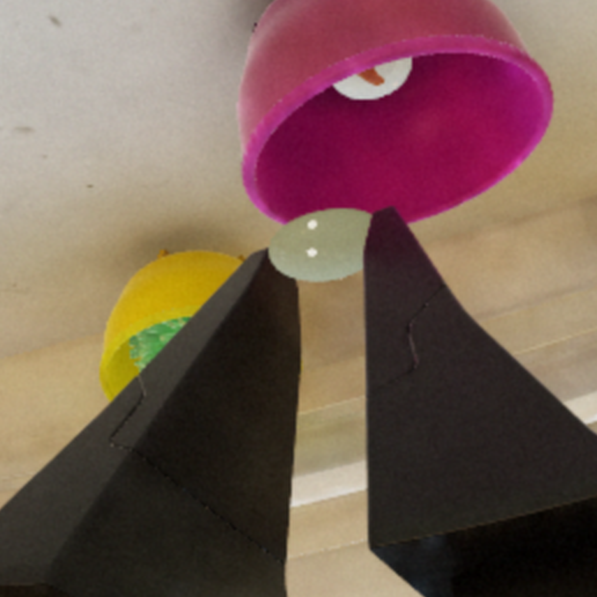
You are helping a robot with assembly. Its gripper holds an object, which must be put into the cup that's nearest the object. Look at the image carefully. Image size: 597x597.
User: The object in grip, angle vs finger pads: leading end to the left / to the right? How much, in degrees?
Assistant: 0 deg
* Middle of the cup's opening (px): [404, 155]
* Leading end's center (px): [324, 229]
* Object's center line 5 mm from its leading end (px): [329, 255]
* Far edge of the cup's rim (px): [415, 219]
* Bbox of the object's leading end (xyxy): [268, 202, 379, 253]
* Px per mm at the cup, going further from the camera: 2.8
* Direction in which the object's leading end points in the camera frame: [-0.17, -0.89, 0.41]
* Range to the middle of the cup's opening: 13.2 cm
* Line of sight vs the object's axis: 65 deg
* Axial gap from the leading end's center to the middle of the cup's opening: 11.1 mm
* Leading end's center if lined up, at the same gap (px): [421, 207]
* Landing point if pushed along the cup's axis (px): [310, 175]
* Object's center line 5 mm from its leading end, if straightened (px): [331, 255]
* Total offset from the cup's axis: 17.4 mm
